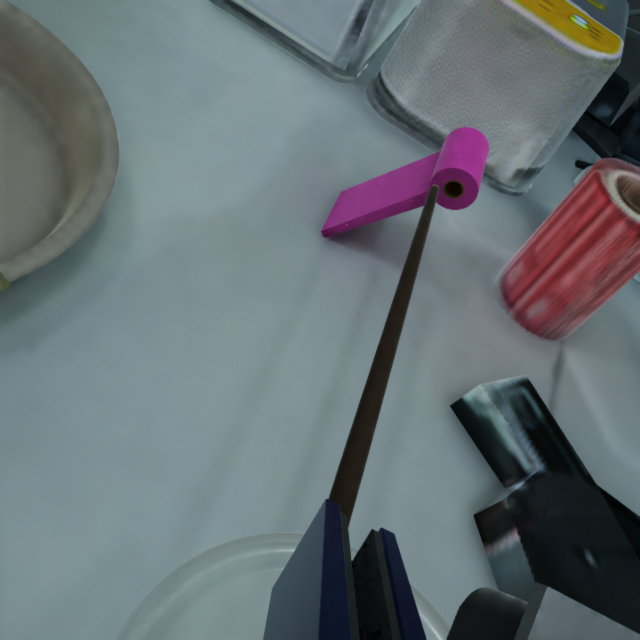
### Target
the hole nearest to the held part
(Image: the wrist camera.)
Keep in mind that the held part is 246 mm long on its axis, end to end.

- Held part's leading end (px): [434, 187]
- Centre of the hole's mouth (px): [453, 189]
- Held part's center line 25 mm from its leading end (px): [425, 219]
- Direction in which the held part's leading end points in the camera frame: [0.26, -0.64, 0.72]
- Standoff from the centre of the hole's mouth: 11.2 mm
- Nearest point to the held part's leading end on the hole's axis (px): [449, 202]
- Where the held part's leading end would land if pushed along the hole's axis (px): [439, 174]

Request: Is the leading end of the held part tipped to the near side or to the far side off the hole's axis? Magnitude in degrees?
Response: 1° to the far side

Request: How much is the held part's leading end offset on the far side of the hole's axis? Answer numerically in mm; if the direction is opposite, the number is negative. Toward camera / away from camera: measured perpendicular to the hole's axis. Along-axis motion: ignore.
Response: -5.1

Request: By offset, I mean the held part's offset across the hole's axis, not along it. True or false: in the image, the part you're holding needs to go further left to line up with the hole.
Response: False

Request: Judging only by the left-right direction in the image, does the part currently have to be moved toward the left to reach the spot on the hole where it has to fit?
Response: No
